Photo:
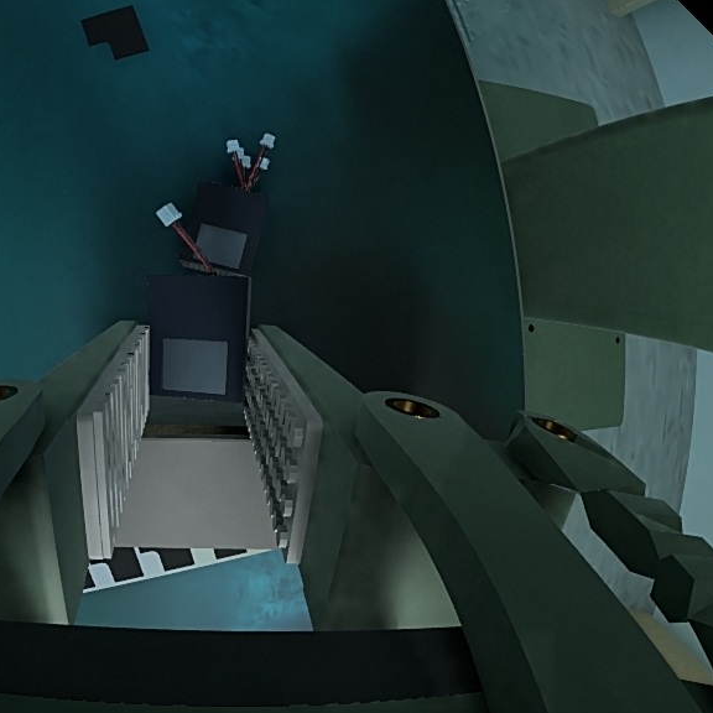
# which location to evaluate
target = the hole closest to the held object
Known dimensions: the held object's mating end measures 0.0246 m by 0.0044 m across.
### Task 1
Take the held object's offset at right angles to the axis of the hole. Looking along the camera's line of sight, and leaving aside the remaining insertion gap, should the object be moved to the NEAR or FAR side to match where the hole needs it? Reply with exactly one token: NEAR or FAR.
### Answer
FAR
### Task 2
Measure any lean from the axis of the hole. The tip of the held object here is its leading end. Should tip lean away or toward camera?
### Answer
toward
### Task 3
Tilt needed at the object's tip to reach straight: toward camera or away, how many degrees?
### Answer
Toward, 2°
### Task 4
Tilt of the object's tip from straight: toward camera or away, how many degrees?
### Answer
Away, 2°
